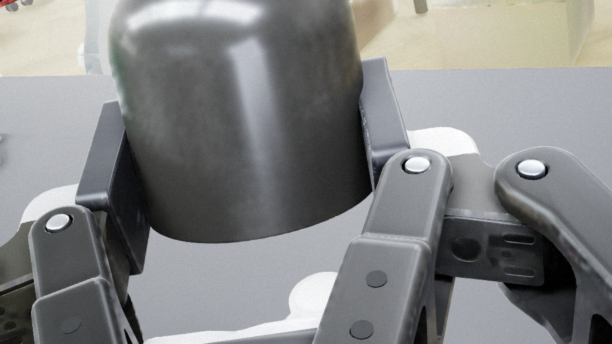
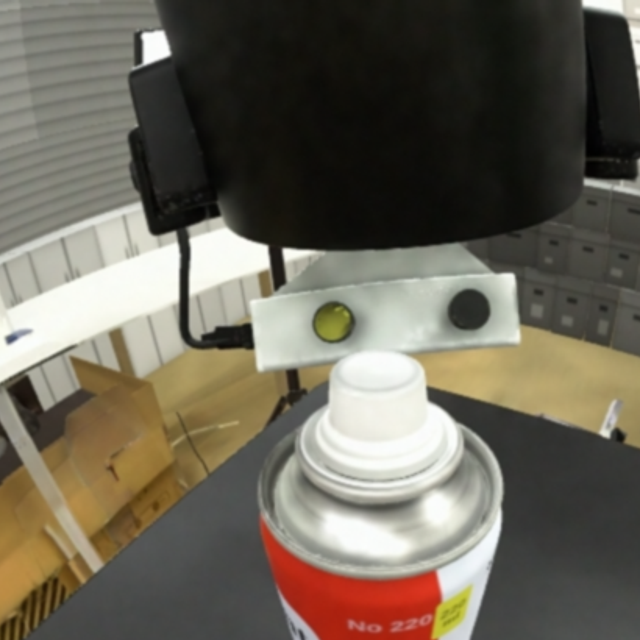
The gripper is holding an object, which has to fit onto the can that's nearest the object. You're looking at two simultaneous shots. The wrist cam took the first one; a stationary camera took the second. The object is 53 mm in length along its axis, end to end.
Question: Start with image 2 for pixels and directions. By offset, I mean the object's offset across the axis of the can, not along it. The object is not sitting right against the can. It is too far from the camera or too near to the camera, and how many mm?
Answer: Too far from the camera, by 1 mm.
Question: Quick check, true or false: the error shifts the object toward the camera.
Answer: False
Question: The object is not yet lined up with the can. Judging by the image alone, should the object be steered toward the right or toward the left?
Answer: Toward the left
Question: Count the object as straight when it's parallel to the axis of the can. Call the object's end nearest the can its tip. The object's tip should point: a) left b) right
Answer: a
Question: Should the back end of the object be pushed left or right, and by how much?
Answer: Right, 5°
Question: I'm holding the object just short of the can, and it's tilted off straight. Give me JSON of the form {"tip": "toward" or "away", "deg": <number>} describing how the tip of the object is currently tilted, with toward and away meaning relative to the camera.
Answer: {"tip": "away", "deg": 13}
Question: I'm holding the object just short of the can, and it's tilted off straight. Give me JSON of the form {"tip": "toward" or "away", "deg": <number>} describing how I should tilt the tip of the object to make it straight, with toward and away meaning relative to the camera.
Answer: {"tip": "toward", "deg": 13}
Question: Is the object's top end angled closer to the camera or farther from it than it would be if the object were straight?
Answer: It's angled closer to the camera.
